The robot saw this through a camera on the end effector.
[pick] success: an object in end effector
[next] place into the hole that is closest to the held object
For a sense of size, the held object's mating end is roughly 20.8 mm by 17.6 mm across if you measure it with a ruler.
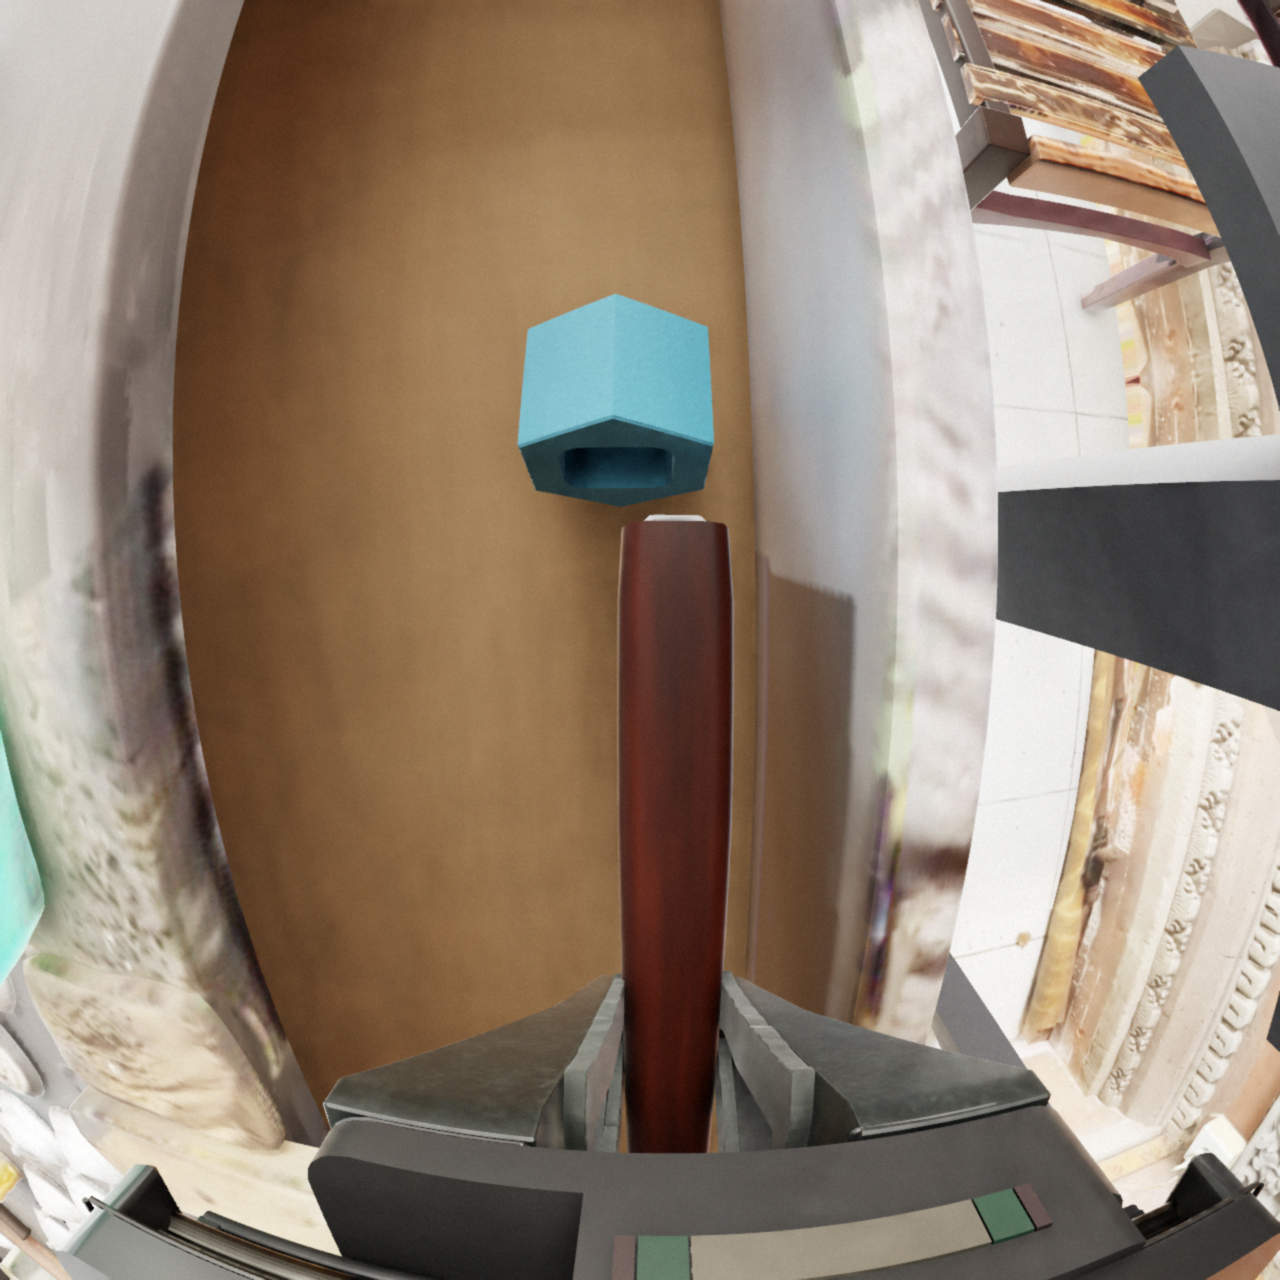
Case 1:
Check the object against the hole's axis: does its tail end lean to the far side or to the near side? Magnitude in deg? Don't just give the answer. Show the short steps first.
If it were straight, the object would be seen about 70° from end-on
It's seen about 69° from end-on
Its tail end leans 70 - 69 = 1° to the near side, so its leading end points to the far side
Answer: near side, 1 deg

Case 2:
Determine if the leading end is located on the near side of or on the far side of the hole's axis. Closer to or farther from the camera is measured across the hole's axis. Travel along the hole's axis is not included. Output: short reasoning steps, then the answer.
Leading end at (674, 521), hole at (617, 469)
Gap along the axis ≈ 14.8 mm
Pushed straight in, it lands at (673, 453)
Its miss has a component of 15.1 px to the near side
Scale that way ≈ 2.07 px/mm
Offset = 15.1 / 2.07 = 7.3 mm
Answer: near side

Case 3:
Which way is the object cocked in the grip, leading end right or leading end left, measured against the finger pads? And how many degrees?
0 deg

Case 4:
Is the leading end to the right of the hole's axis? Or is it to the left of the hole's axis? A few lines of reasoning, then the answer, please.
Leading end at (674, 521), hole at (617, 469)
Gap along the axis ≈ 14.8 mm
Pushed straight in, it lands at (673, 453)
Its miss has a component of 56.2 px right
Scale that way ≈ 4.84 px/mm
Offset = 56.2 / 4.84 = 11.6 mm
Answer: right

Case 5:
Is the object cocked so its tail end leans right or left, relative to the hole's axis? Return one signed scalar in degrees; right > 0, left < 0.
-1
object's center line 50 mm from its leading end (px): (674, 784)
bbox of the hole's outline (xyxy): [558, 447, 674, 488]
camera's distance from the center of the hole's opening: 14.1 cm
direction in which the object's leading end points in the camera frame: [0.01, -0.98, 0.18]
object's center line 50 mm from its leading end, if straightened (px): (676, 784)
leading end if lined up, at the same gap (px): (616, 534)
